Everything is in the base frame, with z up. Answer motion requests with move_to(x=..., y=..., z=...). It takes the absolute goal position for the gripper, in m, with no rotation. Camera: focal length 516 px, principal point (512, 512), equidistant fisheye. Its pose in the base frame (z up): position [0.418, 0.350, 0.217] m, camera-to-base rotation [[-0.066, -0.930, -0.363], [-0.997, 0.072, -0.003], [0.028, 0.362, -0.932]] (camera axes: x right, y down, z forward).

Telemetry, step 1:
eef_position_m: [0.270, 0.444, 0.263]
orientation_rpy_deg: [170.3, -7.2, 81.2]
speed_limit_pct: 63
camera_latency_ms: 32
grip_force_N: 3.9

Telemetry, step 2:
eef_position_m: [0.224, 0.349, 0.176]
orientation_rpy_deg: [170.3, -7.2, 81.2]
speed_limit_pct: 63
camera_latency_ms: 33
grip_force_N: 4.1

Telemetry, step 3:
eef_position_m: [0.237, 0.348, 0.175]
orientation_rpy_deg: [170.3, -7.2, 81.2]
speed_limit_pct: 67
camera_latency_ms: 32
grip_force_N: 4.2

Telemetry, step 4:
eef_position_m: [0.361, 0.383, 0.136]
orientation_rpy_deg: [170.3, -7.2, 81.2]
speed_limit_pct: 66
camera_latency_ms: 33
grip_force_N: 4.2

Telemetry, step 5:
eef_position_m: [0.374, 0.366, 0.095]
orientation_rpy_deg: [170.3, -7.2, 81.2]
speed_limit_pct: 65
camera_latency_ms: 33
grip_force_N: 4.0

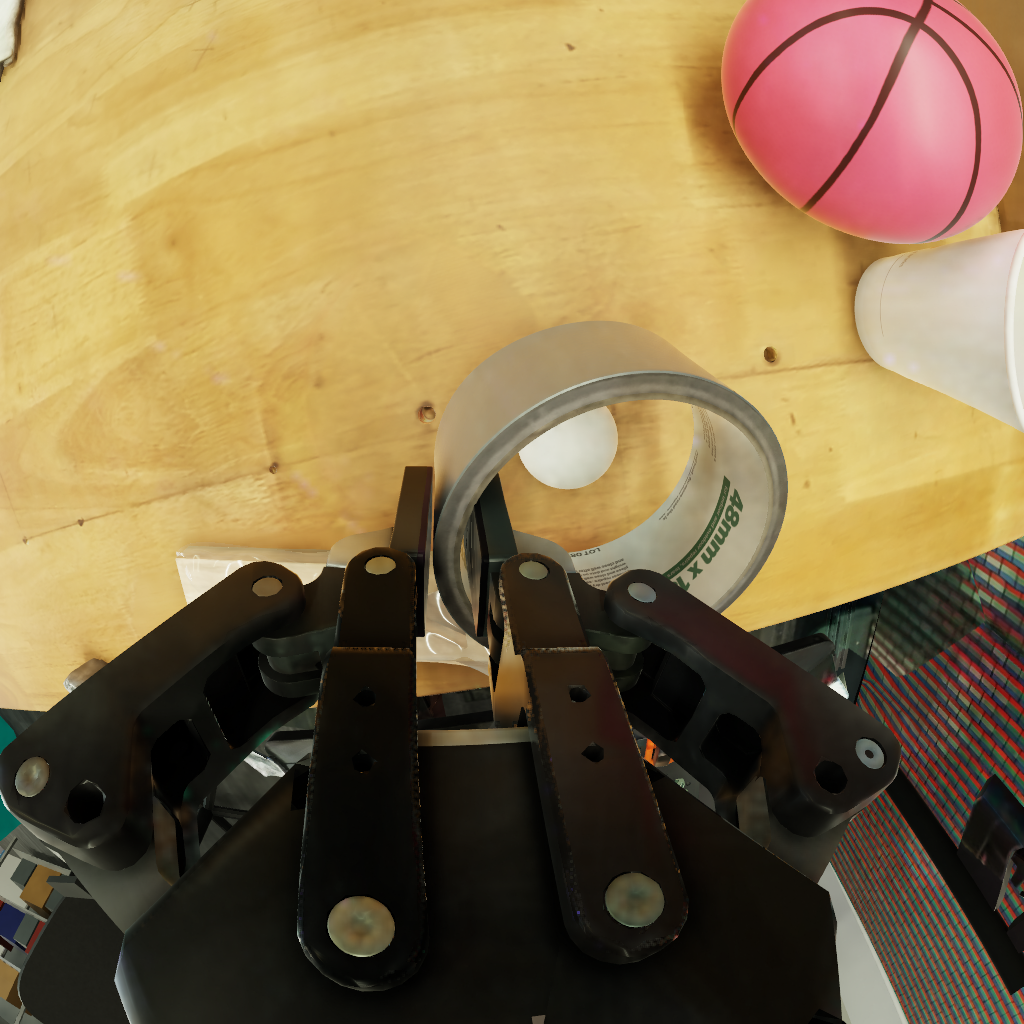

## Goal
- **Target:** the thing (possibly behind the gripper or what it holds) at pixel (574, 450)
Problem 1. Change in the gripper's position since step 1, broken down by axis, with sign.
[0.104, -0.078, -0.168]

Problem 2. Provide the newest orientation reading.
[170.3, -7.2, 81.2]

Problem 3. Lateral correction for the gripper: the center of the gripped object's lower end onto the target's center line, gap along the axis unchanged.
move_to(x=0.371, y=0.365, z=0.095)

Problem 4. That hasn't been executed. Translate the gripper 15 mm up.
move_to(x=0.374, y=0.366, z=0.110)
